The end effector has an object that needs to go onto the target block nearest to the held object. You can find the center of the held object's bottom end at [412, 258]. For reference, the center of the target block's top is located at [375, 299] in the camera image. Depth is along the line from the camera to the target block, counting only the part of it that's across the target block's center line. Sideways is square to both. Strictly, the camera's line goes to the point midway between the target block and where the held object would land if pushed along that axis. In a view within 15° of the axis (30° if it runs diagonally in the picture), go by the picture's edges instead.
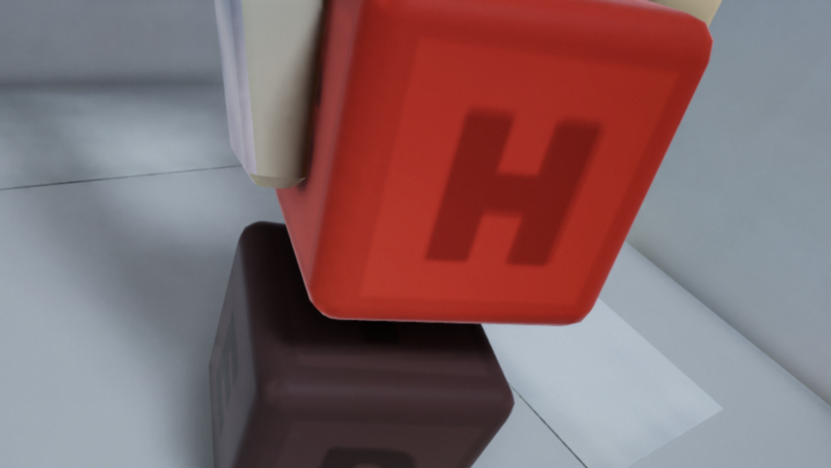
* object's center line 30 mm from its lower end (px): [480, 14]
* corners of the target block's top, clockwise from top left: [248, 213], [447, 238], [522, 400], [271, 386]
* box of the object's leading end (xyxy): [273, 196, 585, 335]
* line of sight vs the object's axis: 64°
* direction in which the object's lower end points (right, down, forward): [-0.15, 0.82, 0.55]
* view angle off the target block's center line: 52°
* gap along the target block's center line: 6.3 mm
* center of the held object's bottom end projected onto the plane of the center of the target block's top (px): [396, 293]
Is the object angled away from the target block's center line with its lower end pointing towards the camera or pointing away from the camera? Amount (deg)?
towards, 7°
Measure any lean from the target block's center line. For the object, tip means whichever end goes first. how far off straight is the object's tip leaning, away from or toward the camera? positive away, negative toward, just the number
-7°
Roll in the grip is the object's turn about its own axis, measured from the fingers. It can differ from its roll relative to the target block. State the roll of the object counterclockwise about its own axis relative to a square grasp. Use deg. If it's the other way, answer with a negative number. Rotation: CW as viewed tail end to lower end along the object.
-1
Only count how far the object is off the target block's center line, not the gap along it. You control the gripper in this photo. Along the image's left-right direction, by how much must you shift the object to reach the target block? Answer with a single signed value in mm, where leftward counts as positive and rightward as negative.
+2.2 mm
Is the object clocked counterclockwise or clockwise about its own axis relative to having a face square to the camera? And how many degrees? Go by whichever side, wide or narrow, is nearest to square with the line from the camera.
counterclockwise, 25°
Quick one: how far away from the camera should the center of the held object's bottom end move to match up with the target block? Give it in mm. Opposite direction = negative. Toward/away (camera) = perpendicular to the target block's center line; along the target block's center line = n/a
-3.2
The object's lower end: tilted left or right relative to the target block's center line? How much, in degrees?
right, 9°
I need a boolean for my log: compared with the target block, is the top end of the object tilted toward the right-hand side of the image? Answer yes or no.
no
